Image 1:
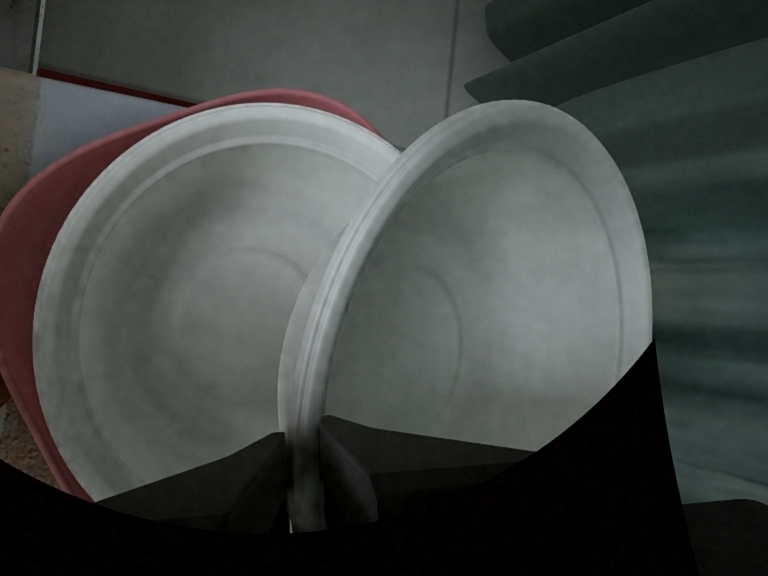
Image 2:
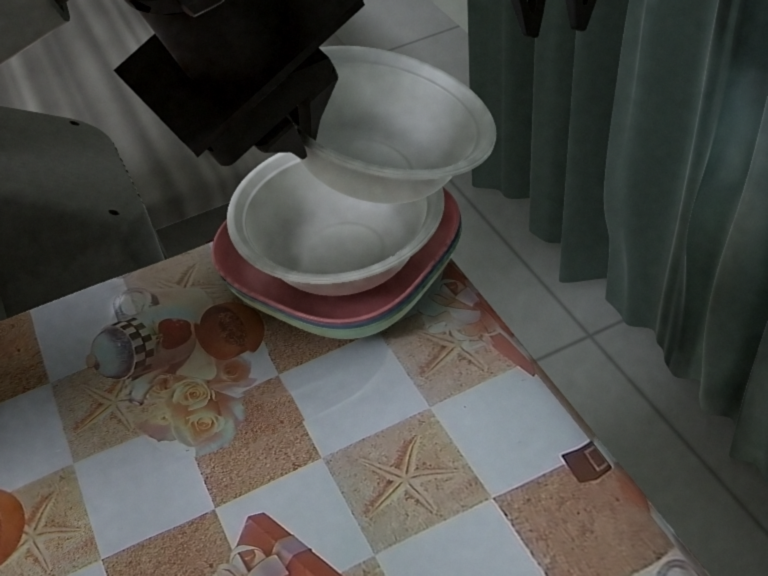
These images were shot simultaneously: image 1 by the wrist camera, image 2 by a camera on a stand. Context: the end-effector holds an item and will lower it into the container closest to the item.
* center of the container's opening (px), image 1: (292, 335)
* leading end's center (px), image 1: (395, 357)
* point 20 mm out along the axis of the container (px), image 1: (317, 340)
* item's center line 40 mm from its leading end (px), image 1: (512, 388)
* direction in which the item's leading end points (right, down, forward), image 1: [-0.70, -0.12, 0.70]
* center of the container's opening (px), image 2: (334, 201)
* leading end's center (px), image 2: (367, 164)
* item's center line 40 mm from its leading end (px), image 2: (381, 109)
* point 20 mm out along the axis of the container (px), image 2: (330, 176)
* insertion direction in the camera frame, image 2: [0.09, 0.69, 0.72]
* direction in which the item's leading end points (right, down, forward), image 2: [-0.22, 0.73, 0.65]
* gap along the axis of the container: 21.1 mm
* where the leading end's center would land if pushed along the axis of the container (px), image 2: (370, 190)
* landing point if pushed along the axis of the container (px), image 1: (363, 350)
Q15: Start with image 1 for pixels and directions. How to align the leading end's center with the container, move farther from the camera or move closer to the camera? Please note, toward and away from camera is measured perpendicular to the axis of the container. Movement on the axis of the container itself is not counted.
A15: closer
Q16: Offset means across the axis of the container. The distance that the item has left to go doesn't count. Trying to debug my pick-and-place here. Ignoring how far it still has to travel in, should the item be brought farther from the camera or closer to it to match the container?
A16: Closer
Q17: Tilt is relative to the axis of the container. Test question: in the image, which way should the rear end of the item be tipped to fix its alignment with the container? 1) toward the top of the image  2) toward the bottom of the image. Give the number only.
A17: 1
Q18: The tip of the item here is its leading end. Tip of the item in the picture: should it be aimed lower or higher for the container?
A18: lower
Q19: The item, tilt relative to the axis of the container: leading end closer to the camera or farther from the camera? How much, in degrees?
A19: closer, 18°
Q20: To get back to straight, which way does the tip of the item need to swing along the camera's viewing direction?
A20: Away from the camera
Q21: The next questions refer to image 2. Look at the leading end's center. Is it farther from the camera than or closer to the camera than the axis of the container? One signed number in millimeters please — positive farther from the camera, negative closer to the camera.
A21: 5.2
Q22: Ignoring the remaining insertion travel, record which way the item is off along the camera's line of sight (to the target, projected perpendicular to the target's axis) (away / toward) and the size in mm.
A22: Away, 5.2 mm
